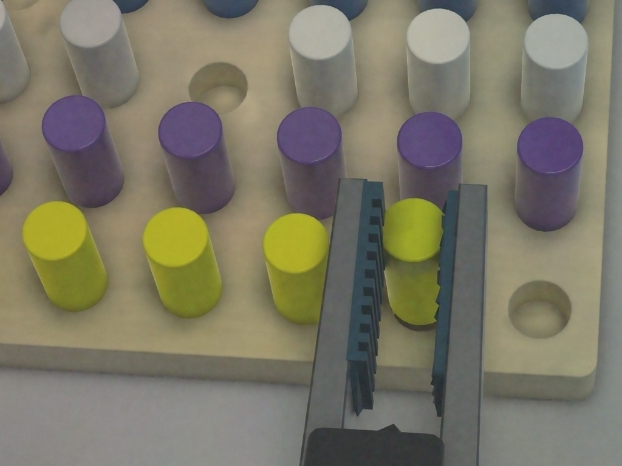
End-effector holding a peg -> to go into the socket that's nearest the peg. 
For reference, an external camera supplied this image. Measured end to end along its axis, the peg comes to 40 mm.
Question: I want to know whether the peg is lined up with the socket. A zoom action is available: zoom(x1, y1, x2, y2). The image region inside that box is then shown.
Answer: zoom(320, 180, 530, 390)
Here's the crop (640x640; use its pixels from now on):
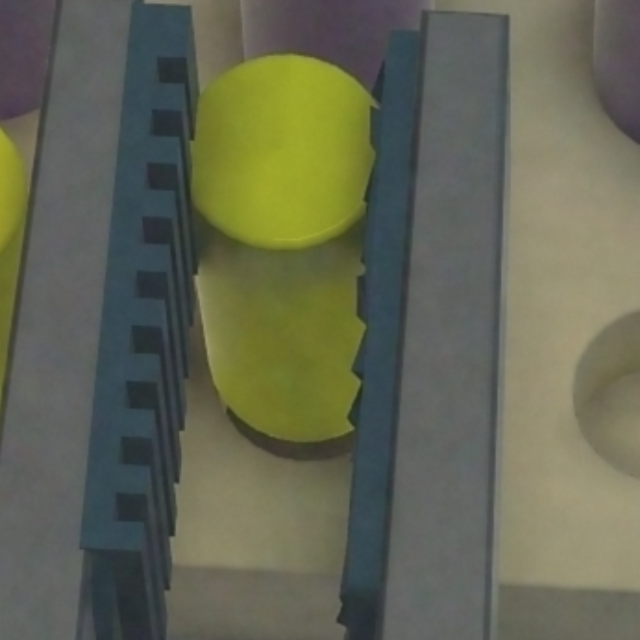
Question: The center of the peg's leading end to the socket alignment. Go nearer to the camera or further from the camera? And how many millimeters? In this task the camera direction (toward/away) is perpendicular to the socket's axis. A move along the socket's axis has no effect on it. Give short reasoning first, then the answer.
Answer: Leading end at [306, 352], socket at [310, 371]
Gap along the axis ≈ 2.7 mm
Pushed straight in, it lands at [307, 366]
Its miss has a component of 5.5 px further from the camera
Scale that way ≈ 12.44 px/mm
Offset = 5.5 / 12.44 = 0.4 mm
=> Nearer, 0.4 mm
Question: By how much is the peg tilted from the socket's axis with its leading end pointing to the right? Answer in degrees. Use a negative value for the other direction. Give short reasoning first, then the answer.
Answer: Leading end at [306, 352]
30 mm back along its center line: [289, 204]
If it were straight, that would be at [297, 182]
The difference has a component of 8.6 px to the left
At about 14.43 px/mm, that's 8.6 / 14.43 = 0.6 mm
Its top leans asin(0.6 / 30) = 1° that way, so its leading end points to the right
=> 1
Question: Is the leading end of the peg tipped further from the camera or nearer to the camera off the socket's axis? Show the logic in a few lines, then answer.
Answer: If it were straight, the peg would be seen about 23° from end-on
It's seen about 20° from end-on
Its top leans 23 - 20 = 3° nearer to the camera, so its leading end points further from the camera
=> Further
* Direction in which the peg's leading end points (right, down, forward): [0.09, 0.37, 0.93]
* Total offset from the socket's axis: 0.5 mm
